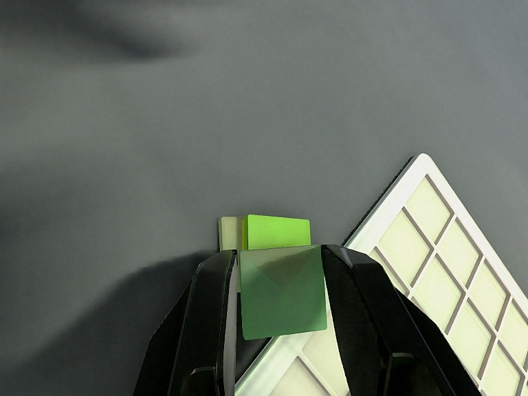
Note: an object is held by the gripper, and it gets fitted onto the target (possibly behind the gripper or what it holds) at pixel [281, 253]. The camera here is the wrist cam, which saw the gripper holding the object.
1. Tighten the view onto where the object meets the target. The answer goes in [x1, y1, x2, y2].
[120, 96, 420, 396]
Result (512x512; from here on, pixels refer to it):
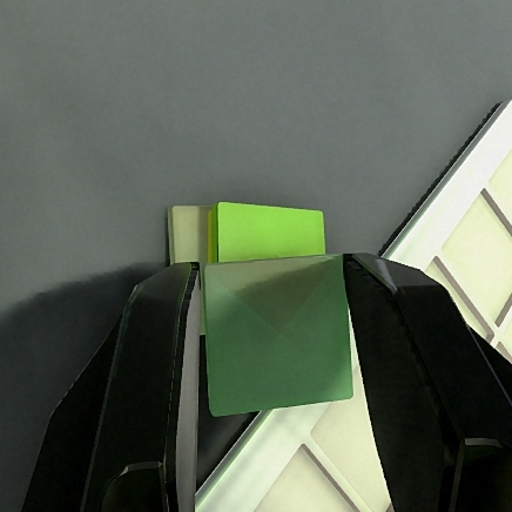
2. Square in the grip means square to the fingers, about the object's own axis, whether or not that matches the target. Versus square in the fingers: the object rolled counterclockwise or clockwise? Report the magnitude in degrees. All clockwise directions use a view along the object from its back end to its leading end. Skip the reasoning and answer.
2.8° counterclockwise
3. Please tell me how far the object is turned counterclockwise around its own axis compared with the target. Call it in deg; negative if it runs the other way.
6.2
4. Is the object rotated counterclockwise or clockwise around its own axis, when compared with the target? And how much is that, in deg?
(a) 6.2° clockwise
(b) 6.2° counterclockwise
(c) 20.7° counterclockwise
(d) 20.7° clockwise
b
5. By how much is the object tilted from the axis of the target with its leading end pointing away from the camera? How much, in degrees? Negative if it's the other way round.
18.5
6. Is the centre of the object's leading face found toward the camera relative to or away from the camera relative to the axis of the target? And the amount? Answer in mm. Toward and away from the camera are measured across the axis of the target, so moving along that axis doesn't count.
7.0 mm toward
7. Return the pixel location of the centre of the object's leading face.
(275, 329)
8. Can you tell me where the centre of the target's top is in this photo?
(275, 268)
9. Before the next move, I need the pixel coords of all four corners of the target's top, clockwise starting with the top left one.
(217, 200), (323, 210), (331, 333), (218, 337)
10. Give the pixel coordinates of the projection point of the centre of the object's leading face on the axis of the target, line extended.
(299, 264)
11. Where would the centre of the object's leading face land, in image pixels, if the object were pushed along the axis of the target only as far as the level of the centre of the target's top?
(252, 330)
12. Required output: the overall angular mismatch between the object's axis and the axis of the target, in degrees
21.1
